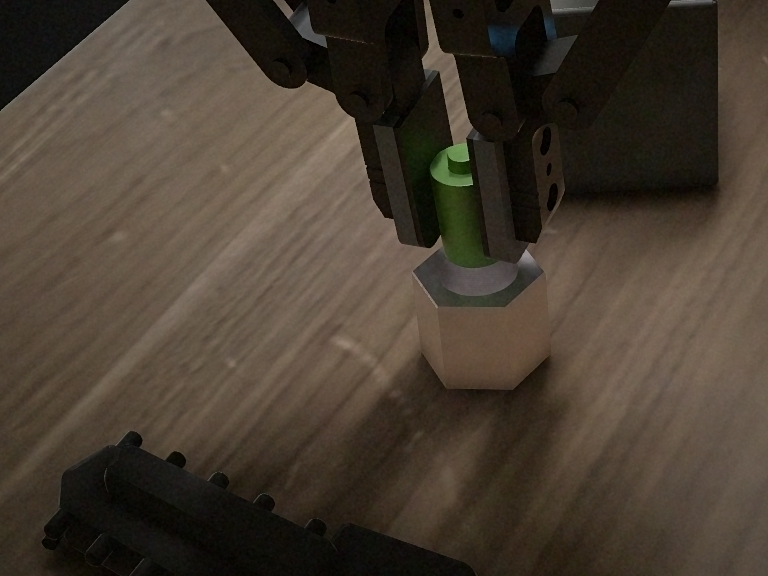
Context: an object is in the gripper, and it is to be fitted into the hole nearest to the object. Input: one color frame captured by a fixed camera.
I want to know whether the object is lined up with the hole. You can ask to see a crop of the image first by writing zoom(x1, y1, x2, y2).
zoom(350, 100, 580, 330)
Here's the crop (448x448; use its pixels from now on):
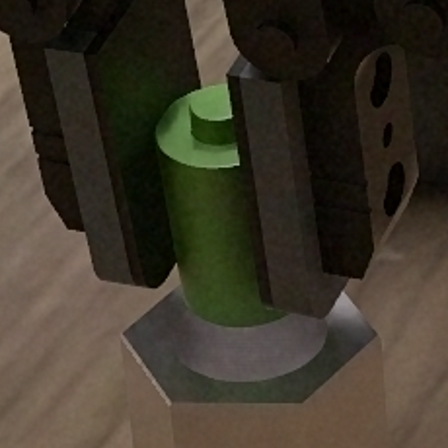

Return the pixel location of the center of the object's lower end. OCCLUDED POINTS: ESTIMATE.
x=248, y=285

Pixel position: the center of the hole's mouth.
x=249, y=333

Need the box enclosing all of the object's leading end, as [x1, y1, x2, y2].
[182, 243, 314, 328]

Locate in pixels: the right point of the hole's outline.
x=327, y=326

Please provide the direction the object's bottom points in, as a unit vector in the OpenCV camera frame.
[0.15, 0.75, 0.64]

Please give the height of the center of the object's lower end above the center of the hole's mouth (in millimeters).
3.9

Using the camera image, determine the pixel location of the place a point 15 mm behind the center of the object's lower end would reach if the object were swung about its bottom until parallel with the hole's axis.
x=238, y=184

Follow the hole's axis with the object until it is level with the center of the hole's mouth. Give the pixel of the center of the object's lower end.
x=250, y=311

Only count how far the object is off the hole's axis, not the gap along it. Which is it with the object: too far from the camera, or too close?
Too far from the camera, 4.6 mm.

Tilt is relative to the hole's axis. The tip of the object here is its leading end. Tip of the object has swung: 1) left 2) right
2

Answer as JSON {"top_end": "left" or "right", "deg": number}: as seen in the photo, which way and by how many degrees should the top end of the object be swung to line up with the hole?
{"top_end": "right", "deg": 2.6}

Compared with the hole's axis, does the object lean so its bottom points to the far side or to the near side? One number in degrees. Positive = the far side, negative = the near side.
+3.3

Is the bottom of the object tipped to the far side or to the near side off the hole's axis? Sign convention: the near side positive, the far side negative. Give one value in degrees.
-3.3
